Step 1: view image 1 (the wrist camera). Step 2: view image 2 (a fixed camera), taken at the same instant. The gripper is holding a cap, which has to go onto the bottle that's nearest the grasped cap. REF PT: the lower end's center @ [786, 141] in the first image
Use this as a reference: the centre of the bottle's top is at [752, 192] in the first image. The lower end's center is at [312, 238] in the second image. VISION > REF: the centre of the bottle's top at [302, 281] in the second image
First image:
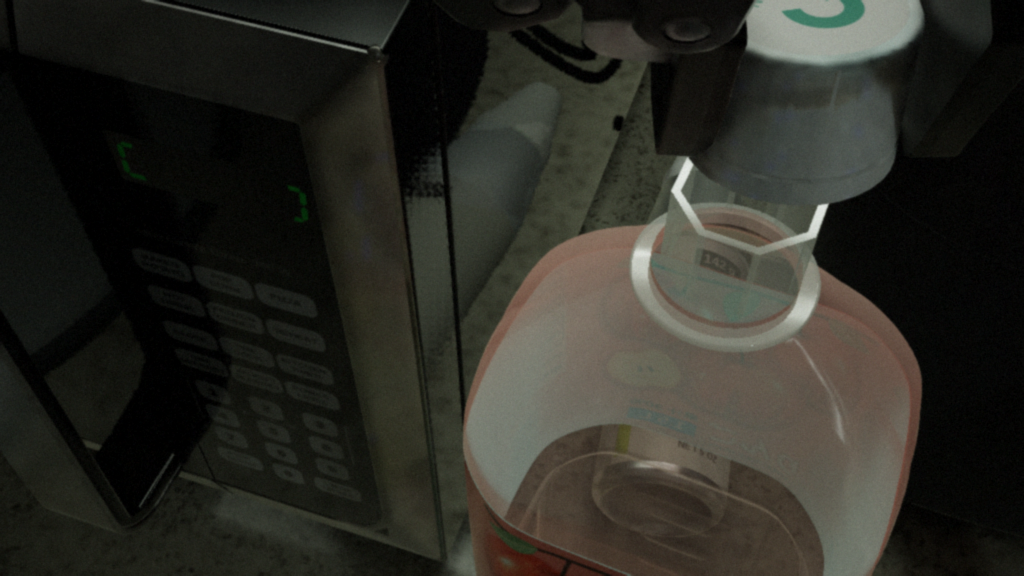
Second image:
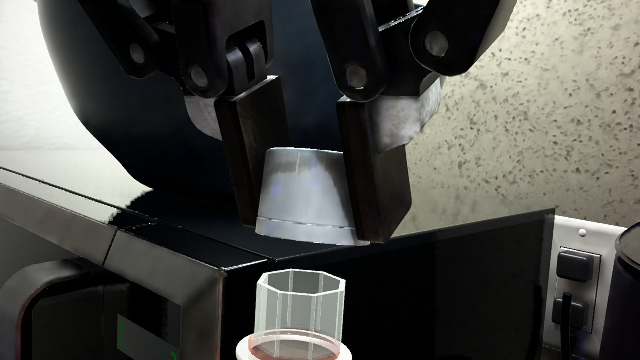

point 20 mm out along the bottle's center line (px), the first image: [775, 100]
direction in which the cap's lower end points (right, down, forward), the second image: [-0.10, 0.99, -0.03]
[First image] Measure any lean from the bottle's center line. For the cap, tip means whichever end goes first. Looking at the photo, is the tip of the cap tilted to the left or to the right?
To the right.
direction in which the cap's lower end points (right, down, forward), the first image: [0.03, 0.72, 0.70]
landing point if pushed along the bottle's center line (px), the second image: [309, 284]
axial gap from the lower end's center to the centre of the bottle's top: 12.7 mm
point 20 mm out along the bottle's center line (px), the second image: [306, 210]
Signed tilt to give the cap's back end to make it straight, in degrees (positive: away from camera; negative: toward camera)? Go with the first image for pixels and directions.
-8°
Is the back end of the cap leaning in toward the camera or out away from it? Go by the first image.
away
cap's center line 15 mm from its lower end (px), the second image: [317, 183]
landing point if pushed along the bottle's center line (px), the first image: [770, 198]
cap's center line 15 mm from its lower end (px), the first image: [801, 54]
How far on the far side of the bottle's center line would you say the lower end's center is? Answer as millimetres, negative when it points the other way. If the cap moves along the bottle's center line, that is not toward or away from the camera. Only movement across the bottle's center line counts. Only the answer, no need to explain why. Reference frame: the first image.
-0.3
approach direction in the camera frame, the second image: [-0.06, 0.99, 0.13]
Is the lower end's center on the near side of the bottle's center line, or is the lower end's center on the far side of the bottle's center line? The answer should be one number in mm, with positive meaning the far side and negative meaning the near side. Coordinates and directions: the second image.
-2.3
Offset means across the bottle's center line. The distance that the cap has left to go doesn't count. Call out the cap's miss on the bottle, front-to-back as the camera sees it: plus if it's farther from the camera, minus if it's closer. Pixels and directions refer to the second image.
-2.3 mm
